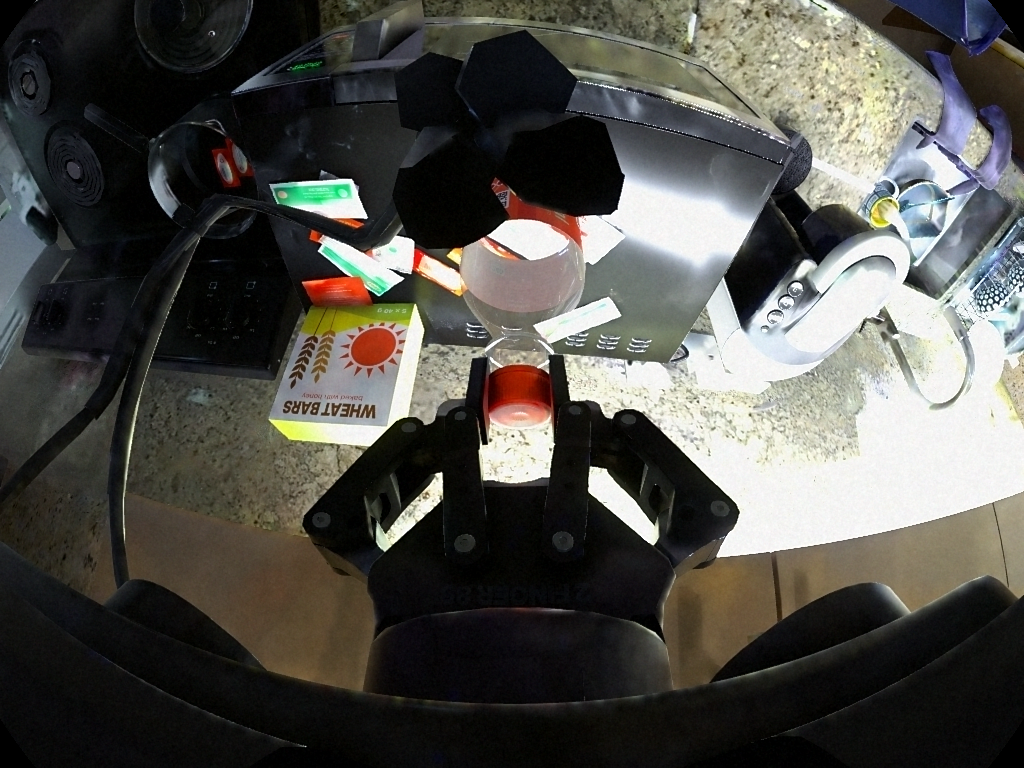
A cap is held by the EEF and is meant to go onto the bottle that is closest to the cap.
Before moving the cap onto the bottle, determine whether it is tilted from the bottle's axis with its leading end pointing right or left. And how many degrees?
Left, 1°
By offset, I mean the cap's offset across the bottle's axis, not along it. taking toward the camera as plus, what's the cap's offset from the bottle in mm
+3.0 mm
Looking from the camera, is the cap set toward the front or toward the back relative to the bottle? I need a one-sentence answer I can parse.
It is set toward the front.
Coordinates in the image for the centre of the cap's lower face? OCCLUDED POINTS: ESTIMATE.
(519, 382)
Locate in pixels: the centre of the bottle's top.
(519, 355)
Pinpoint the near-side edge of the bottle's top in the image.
(520, 334)
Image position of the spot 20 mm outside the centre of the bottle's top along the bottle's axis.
(518, 391)
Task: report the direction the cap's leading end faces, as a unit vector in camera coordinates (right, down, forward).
[0.01, -0.85, 0.52]
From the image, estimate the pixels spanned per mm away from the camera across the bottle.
1.2
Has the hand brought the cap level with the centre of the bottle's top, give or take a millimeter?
No
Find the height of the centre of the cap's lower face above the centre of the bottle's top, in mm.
17.1 mm
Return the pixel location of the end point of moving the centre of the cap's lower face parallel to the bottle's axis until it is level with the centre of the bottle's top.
(520, 352)
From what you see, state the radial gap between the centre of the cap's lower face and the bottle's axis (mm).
3.0 mm
